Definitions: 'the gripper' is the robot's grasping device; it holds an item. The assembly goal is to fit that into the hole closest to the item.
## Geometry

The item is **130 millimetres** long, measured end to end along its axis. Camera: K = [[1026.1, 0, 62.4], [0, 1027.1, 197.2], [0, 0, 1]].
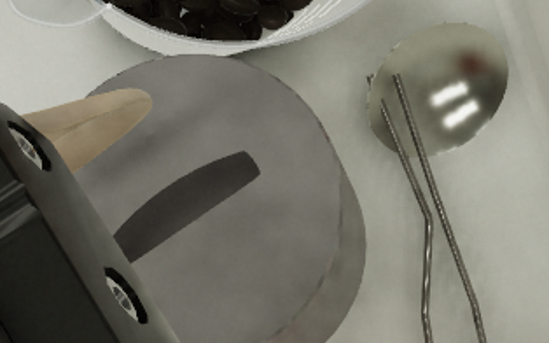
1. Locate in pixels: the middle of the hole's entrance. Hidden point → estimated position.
(176, 206)
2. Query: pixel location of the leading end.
(99, 146)
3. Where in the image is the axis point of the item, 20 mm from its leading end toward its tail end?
(66, 147)
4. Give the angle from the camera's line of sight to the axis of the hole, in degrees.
20°
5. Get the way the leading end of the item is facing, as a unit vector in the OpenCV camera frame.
[0.30, -0.05, 0.95]
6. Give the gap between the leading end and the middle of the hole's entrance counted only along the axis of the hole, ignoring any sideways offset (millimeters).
27.5 mm
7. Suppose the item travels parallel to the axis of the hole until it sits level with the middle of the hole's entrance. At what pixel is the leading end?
(144, 182)
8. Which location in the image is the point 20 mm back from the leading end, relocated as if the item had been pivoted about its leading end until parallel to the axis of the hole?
(58, 113)
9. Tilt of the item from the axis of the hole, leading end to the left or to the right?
Left
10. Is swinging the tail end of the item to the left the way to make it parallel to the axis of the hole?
Yes
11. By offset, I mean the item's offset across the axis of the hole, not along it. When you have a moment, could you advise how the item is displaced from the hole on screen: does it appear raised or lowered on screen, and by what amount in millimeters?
Raised, 5.5 mm
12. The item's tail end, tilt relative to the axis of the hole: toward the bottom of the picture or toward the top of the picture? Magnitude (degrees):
Down, 16°
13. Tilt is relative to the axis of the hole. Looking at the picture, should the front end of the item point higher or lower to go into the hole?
lower
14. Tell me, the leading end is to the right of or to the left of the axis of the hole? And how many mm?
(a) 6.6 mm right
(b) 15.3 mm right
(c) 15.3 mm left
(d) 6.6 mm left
d
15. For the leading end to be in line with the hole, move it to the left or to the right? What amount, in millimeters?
Right, 6.6 mm
